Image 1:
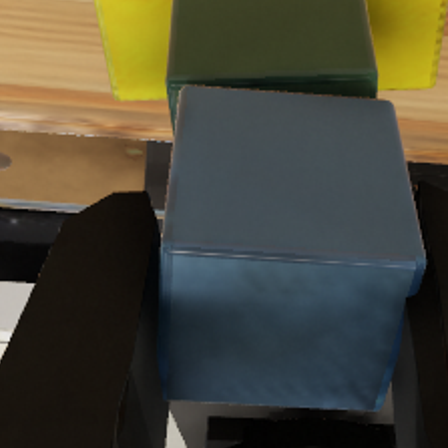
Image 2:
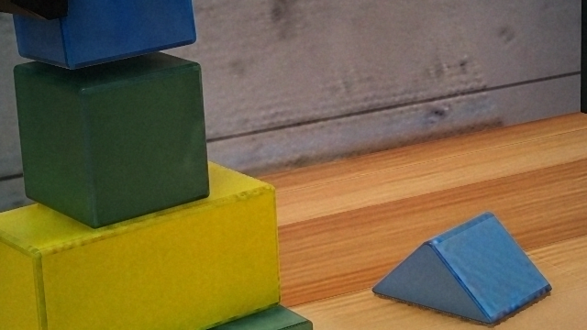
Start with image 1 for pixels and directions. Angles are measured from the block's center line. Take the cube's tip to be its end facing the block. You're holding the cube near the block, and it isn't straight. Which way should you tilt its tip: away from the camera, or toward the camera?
toward

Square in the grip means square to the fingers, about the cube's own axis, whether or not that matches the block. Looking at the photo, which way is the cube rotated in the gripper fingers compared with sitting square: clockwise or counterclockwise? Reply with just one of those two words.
clockwise

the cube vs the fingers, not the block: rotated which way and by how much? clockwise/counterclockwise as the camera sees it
clockwise, 7.7°

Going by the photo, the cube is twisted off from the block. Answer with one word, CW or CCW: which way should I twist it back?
CCW

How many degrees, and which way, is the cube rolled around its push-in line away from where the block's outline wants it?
7.1° clockwise.

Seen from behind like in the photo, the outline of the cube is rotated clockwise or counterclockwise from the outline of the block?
clockwise
